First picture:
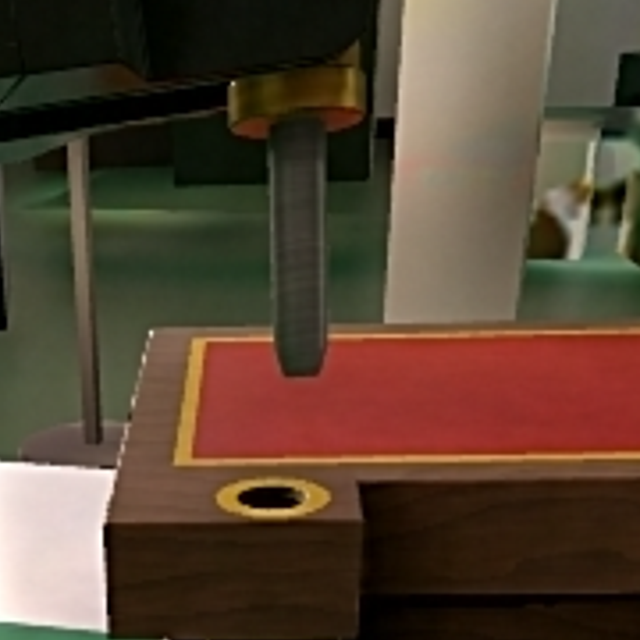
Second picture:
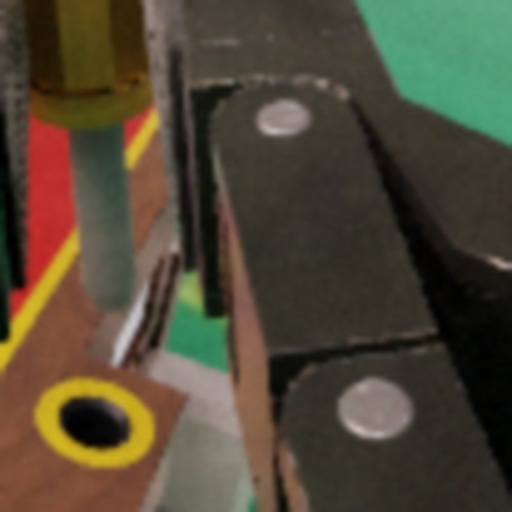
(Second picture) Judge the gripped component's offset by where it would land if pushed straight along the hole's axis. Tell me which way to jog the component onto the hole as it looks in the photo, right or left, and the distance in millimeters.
Right, 1 millimeter
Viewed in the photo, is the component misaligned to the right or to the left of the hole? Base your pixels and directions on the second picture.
Left
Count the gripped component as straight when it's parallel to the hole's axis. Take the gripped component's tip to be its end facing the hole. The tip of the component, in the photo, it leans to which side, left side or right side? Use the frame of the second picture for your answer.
right
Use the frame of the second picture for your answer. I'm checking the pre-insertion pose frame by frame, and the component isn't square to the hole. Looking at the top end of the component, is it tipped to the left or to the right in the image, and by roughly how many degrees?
To the left, about 16°
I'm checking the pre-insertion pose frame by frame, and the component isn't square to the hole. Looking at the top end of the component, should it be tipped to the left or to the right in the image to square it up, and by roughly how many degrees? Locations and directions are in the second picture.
To the right, about 16°
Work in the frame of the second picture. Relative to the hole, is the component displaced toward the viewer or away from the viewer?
Away from the viewer
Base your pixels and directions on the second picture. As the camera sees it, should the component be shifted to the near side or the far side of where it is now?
the near side
